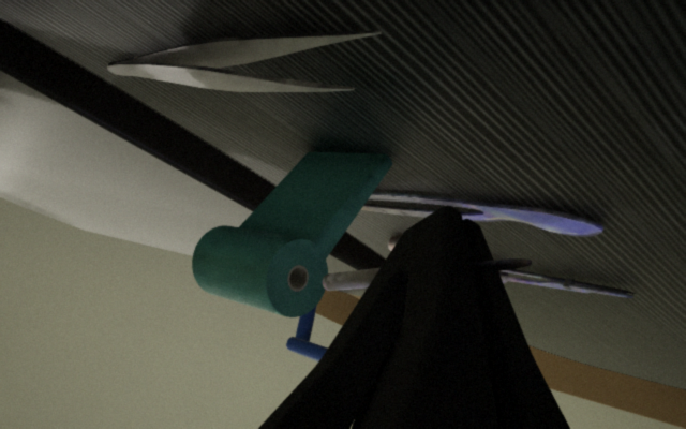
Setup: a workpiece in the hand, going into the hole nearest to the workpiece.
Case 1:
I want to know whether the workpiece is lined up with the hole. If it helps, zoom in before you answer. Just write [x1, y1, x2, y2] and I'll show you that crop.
[250, 190, 440, 380]
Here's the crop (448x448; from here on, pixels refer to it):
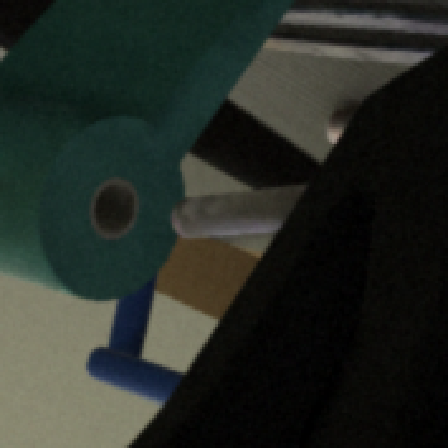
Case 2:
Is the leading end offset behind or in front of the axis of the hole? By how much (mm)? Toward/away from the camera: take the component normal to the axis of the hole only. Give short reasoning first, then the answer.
Leading end at (187, 218), hole at (114, 208)
Gap along the axis ≈ 9.4 mm
Pushed straight in, it lands at (130, 205)
Its miss has a component of 14.6 px away from the viewer
Scale that way ≈ 7.16 px/mm
Offset = 14.6 / 7.16 = 2.0 mm
Final answer: 2.0 mm behind
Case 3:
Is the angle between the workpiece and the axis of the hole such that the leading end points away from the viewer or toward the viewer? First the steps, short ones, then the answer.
Leading end at (187, 218)
20 mm back along its center line: (278, 208)
If it were straight, that would be at (325, 249)
The difference has a component of 45.5 px toward the viewer
At about 7.41 px/mm, that's 45.5 / 7.41 = 6.1 mm
Its back end leans asin(6.1 / 20) = 18° that way, so its leading end points away from the viewer
Final answer: away
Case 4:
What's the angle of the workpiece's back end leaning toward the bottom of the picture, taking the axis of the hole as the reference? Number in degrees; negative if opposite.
-8
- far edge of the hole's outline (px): (133, 213)
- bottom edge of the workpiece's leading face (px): (184, 238)
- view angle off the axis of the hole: 40°
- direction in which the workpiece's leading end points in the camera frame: [-0.44, 0.13, 0.89]
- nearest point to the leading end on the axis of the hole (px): (171, 222)
